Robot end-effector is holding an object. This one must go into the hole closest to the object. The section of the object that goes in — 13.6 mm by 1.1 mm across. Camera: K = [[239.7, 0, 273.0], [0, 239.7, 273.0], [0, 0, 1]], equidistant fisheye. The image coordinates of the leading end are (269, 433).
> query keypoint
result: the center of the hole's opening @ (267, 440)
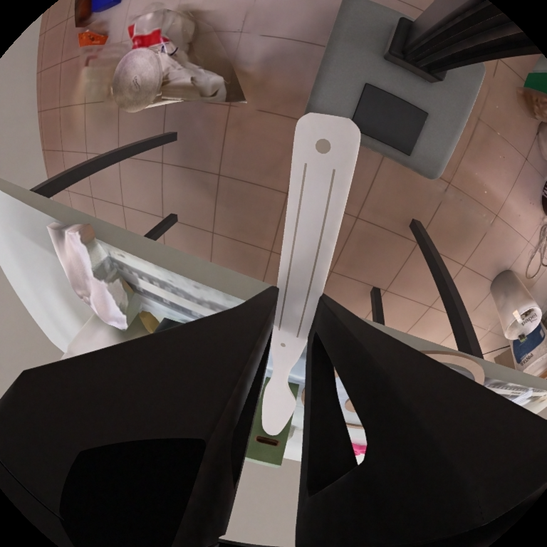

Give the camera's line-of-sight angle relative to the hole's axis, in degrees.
10

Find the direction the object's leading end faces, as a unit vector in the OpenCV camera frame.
[-0.10, 0.83, 0.55]

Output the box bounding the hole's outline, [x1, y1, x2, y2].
[255, 436, 278, 445]

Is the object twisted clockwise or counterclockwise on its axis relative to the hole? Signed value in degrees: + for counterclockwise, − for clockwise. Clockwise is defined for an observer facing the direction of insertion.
-12

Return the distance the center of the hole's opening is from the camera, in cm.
20.5 cm

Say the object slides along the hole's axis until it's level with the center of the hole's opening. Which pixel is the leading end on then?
(268, 436)

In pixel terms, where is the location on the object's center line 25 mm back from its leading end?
(272, 423)

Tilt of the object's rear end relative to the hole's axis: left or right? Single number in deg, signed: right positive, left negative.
1

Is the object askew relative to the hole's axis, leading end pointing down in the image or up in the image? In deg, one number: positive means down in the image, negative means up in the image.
7

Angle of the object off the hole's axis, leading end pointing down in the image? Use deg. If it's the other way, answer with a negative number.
7

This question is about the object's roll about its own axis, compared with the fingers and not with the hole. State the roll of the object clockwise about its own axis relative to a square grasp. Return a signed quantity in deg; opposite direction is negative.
18

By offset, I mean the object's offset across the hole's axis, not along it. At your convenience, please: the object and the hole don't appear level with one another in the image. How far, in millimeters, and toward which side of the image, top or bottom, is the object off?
Toward the top, 4.2 mm
